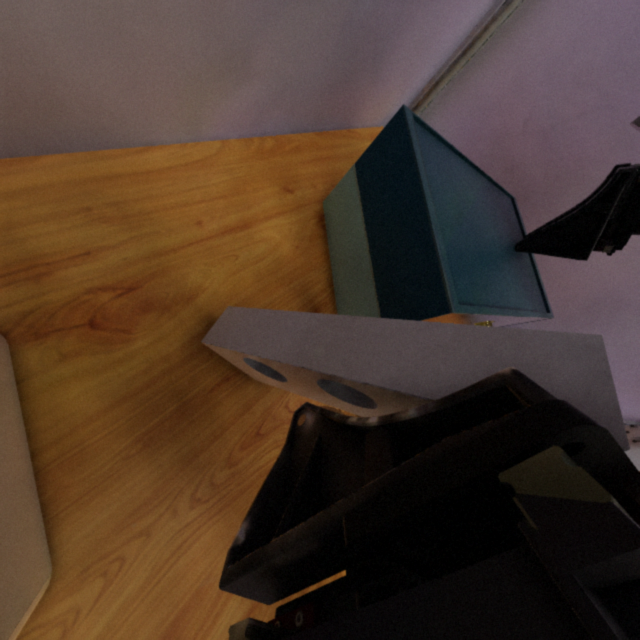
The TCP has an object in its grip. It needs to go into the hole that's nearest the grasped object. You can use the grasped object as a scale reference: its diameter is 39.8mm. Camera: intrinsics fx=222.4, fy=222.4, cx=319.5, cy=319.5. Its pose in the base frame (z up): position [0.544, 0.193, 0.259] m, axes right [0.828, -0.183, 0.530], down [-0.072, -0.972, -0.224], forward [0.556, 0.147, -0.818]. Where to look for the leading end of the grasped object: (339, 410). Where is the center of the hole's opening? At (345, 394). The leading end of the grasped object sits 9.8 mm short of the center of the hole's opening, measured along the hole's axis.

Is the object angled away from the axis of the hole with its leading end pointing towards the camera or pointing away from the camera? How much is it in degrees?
4° towards
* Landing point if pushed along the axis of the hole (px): (344, 395)
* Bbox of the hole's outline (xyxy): [316, 379, 377, 408]
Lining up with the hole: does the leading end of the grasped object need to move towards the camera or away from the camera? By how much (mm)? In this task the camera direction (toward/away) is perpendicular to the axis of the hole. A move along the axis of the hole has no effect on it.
Can't tell exactly from this view: somewhere between 10.0 mm towards and 1.0 mm away. A closer look or another angle would help.
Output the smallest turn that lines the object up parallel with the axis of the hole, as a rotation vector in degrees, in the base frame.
[-6, 5, 4]
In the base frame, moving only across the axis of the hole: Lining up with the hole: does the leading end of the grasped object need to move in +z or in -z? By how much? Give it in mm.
3.4 mm +z
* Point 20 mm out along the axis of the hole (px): (334, 426)
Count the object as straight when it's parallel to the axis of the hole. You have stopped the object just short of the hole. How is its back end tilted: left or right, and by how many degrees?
Left, 8°
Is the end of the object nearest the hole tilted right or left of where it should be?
right
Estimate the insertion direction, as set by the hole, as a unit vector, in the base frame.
[0.64, 0.77, 0.00]
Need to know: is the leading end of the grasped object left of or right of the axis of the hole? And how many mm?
0.5 mm left
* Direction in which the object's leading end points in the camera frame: [0.52, -0.77, 0.37]
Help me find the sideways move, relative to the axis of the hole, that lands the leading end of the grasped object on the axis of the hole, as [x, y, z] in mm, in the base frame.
[-1.4, 1.2, 3.4]
